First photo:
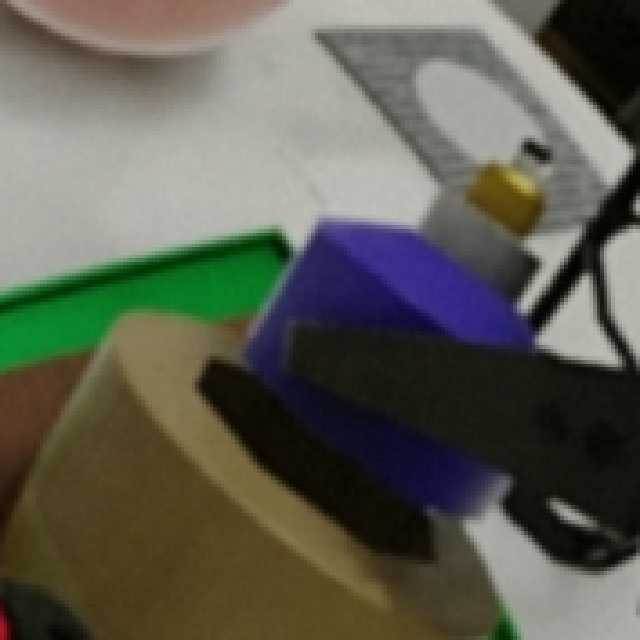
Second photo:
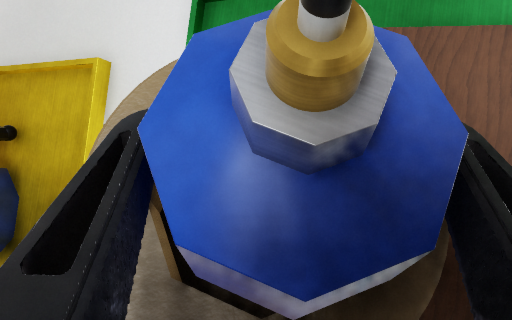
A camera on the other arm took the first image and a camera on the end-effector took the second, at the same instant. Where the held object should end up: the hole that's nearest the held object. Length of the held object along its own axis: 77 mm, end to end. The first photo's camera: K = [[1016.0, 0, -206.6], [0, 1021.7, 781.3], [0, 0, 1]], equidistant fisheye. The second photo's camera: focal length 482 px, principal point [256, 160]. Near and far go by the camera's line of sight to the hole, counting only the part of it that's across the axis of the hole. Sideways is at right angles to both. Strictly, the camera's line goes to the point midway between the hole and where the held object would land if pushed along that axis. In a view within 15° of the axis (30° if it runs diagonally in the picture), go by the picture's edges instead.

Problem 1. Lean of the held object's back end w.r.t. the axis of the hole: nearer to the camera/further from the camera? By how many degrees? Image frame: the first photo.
further, 0.2°
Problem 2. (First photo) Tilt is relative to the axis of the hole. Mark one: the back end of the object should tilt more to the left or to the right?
right
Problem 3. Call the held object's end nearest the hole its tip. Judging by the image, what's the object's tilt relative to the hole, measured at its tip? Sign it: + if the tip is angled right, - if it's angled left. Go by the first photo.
1.9°
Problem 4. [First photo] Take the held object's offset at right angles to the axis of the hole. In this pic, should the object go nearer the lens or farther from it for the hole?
Nearer
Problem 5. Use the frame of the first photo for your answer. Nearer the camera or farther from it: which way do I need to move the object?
Nearer the camera.
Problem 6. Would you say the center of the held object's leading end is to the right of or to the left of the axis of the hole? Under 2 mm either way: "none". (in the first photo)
right
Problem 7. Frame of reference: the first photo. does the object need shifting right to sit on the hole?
no
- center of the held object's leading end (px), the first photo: [364, 422]
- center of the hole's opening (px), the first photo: [322, 454]
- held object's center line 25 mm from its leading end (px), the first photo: [422, 335]
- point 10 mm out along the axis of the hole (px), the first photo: [346, 421]
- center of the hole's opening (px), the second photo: [263, 192]
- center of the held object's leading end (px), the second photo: [291, 187]
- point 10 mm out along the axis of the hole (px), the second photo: [263, 181]
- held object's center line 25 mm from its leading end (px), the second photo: [298, 148]
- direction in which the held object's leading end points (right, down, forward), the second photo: [0.01, 0.40, 0.92]
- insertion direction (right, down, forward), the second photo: [0.00, 0.37, 0.93]
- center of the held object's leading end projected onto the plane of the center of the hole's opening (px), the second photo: [289, 198]
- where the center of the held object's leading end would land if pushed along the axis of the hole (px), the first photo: [339, 456]
